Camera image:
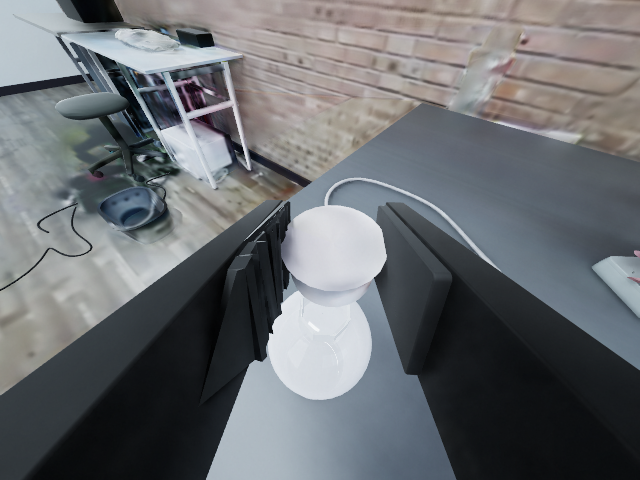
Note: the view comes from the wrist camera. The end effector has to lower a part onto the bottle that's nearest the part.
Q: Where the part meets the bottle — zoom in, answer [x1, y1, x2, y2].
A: [260, 200, 420, 360]
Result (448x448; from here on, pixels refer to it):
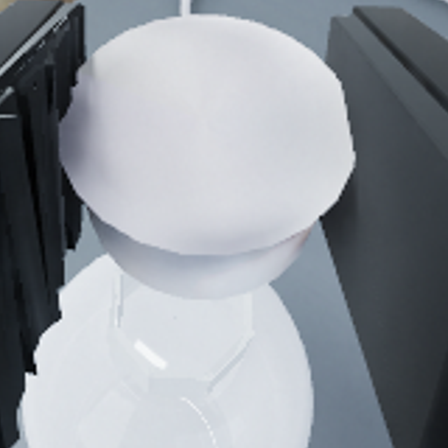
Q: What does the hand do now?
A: Tilt the part's top 3° right, pivoting on its leading end. Shift the part 5.5 mm to the near side. Then guide it straight on.
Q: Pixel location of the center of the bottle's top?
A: (181, 302)
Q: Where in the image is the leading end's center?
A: (200, 188)
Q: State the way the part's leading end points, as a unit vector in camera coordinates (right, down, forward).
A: [0.02, 0.62, 0.79]
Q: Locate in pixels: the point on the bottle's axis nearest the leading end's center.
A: (196, 223)
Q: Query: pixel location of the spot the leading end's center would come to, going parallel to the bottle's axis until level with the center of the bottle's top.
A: (186, 272)
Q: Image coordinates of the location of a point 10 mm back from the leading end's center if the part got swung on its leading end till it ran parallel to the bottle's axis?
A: (208, 147)
